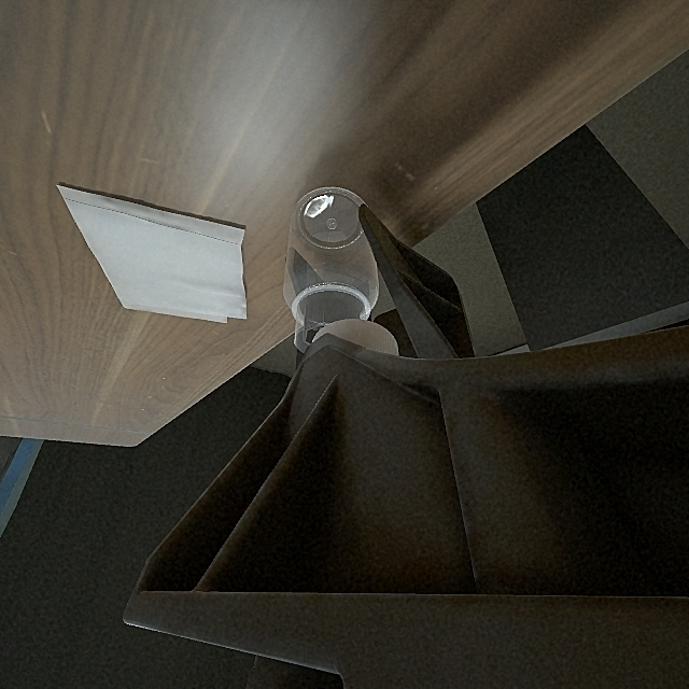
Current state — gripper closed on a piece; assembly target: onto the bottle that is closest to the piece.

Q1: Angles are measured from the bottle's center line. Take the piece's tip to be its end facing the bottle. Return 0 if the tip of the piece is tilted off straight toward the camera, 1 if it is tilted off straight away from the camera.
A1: 1
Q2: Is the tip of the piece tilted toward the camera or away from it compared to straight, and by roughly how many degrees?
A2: Away from the camera, 16°
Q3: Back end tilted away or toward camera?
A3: toward
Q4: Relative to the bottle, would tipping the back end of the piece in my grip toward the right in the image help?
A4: Yes
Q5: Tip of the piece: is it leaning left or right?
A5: Right.
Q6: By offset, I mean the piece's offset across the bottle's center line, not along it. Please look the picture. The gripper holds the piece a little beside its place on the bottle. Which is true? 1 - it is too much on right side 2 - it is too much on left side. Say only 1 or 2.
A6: 1
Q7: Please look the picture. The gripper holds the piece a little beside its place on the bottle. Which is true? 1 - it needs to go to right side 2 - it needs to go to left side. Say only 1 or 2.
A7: 2
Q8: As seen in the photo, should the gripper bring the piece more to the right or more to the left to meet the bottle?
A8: It should bring it more to the left.
